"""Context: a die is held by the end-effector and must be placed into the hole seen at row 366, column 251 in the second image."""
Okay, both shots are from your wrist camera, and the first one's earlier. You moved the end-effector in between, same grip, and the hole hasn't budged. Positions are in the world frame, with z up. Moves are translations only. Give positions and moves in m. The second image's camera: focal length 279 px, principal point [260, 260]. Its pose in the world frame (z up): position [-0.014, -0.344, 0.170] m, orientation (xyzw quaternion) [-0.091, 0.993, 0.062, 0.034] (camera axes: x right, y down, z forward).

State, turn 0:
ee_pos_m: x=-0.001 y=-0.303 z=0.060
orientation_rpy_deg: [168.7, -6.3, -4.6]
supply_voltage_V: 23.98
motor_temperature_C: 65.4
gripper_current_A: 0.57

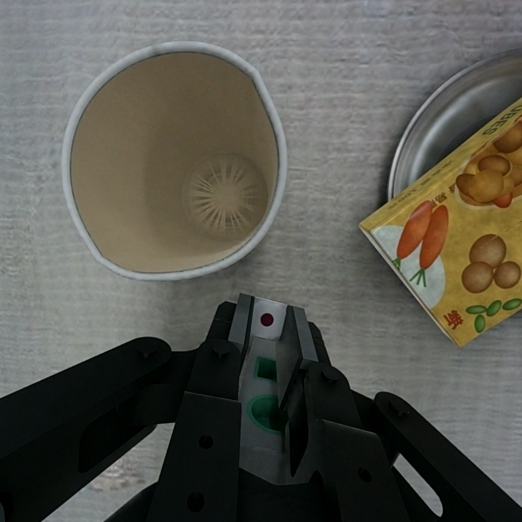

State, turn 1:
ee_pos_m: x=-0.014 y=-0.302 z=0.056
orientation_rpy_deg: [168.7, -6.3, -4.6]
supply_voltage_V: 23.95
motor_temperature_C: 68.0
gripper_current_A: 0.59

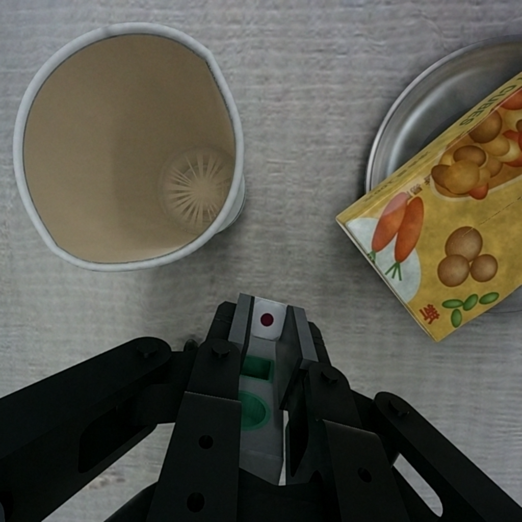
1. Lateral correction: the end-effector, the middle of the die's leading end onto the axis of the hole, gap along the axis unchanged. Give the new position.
x=-0.012 y=-0.302 z=0.044
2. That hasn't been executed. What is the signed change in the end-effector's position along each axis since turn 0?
x=-0.013 y=0.001 z=-0.004
